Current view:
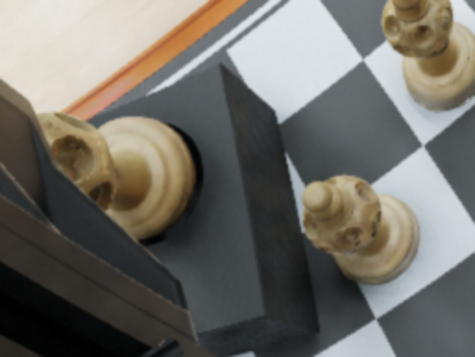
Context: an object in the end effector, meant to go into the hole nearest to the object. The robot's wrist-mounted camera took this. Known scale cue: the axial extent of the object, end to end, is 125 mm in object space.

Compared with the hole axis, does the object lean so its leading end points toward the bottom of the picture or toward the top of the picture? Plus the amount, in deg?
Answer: 10 deg up

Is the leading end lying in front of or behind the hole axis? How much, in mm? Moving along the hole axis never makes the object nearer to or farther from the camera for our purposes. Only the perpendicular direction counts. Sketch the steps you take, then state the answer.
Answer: Leading end at x=138, y=178, hole at x=142, y=184
Gap along the axis ≈ 7.6 mm
Pushed straight in, it lands at x=150, y=185
Its miss has a component of 7.3 px toward the viewer
Scale that way ≈ 2.67 px/mm
Offset = 7.3 / 2.67 = 2.7 mm
Final answer: 2.7 mm in front

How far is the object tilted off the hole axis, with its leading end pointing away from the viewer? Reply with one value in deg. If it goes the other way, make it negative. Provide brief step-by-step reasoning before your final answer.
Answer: Leading end at x=138, y=178
30 mm back along its center line: x=91, y=177
If it were straight, that would be at x=82, y=148
The difference has a component of 19.9 px toward the viewer
At about 2.9 px/mm, that's 19.9 / 2.9 = 6.9 mm
Its rear end leans asin(6.9 / 30) = 13° that way, so its leading end points away from the viewer
Final answer: 13

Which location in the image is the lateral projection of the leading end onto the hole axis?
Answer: x=130, y=177
